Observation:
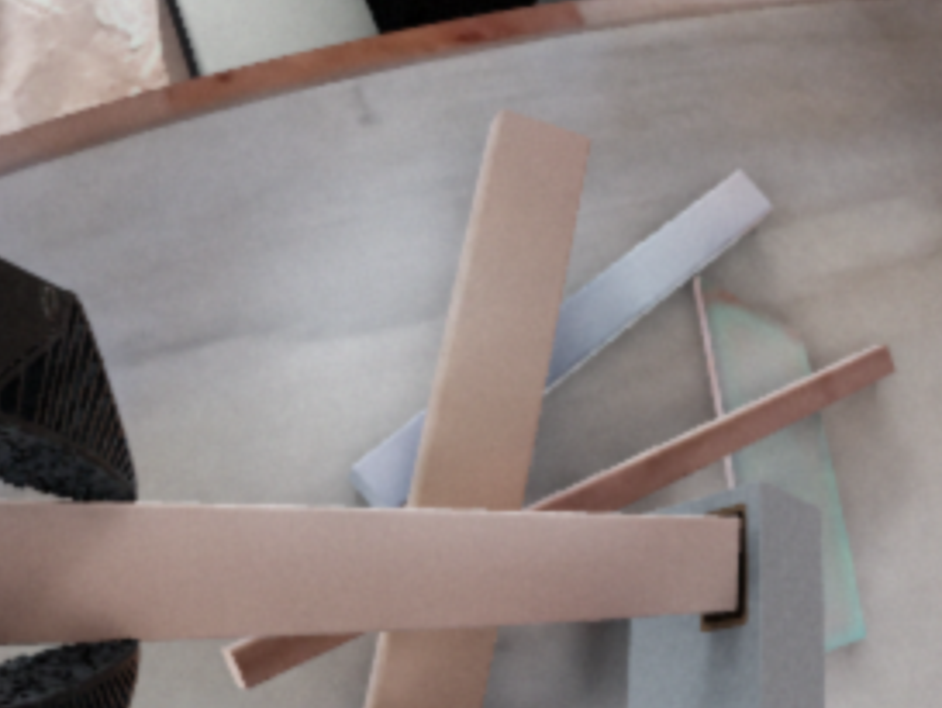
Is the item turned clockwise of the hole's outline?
Yes.

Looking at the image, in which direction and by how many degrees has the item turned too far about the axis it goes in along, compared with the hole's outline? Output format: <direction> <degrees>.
clockwise 14

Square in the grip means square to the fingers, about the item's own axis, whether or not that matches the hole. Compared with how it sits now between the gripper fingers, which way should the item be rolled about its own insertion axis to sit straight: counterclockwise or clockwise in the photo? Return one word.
counterclockwise

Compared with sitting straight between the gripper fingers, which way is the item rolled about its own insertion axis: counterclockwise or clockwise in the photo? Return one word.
clockwise

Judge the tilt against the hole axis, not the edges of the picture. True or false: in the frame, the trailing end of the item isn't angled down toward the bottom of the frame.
False

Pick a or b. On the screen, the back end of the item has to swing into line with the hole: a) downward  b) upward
b

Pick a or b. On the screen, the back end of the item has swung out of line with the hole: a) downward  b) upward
a

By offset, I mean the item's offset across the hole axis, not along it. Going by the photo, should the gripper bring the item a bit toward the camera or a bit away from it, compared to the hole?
A bit away from the camera, 3.1 mm.

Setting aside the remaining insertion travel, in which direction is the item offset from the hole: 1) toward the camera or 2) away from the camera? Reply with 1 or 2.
1

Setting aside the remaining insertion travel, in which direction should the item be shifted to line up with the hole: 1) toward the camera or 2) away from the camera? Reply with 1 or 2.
2
